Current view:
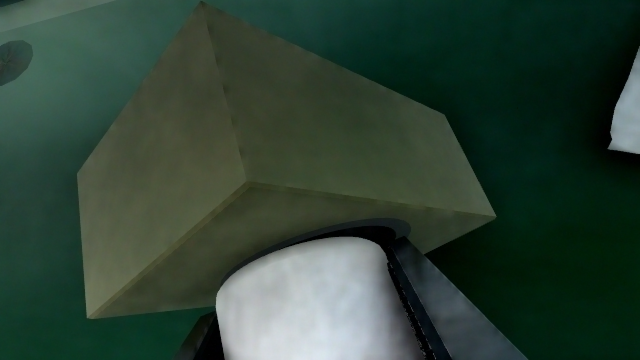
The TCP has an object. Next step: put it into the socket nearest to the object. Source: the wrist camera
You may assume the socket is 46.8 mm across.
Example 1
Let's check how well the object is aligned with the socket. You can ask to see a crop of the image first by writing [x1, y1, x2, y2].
[70, 0, 430, 360]
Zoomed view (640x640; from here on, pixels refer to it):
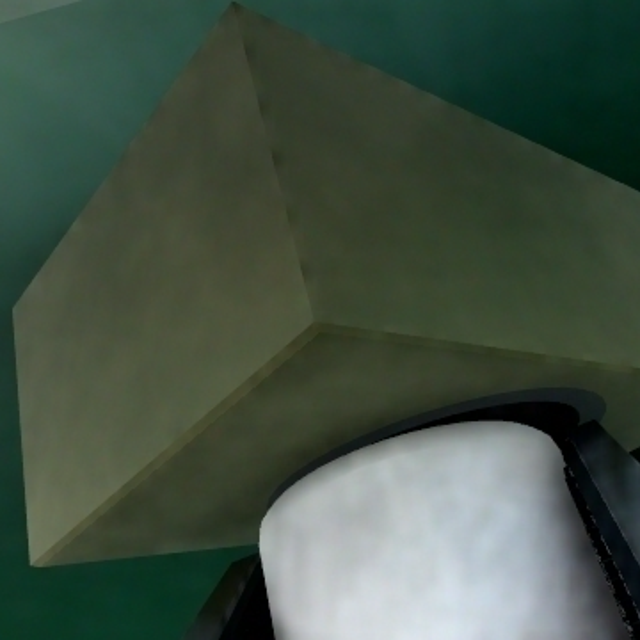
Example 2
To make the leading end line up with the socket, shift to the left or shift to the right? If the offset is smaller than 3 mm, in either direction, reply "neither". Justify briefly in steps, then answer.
Leading end at (409, 484), socket at (441, 465)
Gap along the axis ≈ 3.7 mm
Pushed straight in, it lands at (403, 461)
Its miss has a component of 35.8 px to the left
Scale that way ≈ 6.48 px/mm
Offset = 35.8 / 6.48 = 5.5 mm
Final answer: right
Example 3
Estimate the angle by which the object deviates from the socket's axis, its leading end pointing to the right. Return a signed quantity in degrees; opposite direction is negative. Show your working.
Leading end at (409, 484)
10 mm back along its center line: (428, 550)
If it were straight, that would be at (429, 551)
The difference has a component of 0.1 px to the left
At about 7.1 px/mm, that's 0.1 / 7.1 = 0.0 mm
Its rear end leans asin(0.0 / 10) = 0° that way
Final answer: 0
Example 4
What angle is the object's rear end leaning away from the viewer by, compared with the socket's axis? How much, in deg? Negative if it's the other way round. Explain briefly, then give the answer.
If it were straight, the object would be seen about 76° from end-on
It's seen about 71° from end-on
Its rear end leans 76 - 71 = 5° toward the viewer, so its leading end points away from the viewer
Final answer: -5
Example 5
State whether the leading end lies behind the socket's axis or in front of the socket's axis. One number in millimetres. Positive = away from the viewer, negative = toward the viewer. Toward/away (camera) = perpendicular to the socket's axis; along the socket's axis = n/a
-8.9
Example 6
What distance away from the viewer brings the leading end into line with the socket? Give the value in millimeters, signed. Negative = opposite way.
+8.9
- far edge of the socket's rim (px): (448, 496)
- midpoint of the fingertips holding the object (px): (438, 558)
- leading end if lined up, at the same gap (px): (448, 487)
